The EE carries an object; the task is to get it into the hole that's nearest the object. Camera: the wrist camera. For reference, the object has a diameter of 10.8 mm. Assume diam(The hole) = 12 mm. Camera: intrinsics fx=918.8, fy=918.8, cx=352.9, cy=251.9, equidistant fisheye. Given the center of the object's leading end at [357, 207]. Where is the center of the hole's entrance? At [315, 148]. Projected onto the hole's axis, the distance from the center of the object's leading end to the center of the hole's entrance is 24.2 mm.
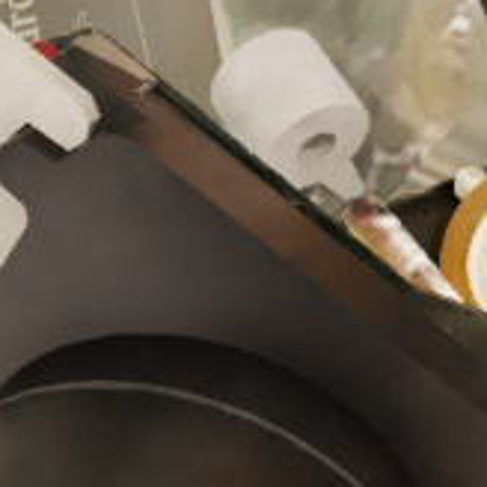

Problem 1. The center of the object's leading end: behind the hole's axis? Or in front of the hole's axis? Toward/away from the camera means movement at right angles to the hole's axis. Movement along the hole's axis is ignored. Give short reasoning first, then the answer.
Leading end at [357, 207], hole at [315, 148]
Gap along the axis ≈ 24.2 mm
Pushed straight in, it lands at [308, 135]
Its miss has a component of 15.2 px toward the viewer
Scale that way ≈ 2.05 px/mm
Offset = 15.2 / 2.05 = 7.4 mm
Final answer: In front

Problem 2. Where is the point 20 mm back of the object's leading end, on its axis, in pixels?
[406, 268]

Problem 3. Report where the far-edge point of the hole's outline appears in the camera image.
[322, 158]

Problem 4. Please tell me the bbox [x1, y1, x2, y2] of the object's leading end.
[341, 193, 374, 221]

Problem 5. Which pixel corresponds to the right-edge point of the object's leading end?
[373, 195]

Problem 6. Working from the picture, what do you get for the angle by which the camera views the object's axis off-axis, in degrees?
63 degrees

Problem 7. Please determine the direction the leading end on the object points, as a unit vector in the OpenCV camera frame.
[-0.55, -0.72, 0.42]

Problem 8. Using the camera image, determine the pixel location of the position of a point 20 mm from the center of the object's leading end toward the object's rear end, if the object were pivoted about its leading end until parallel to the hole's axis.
[402, 272]

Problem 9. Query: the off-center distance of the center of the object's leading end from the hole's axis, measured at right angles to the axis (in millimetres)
7.5 mm
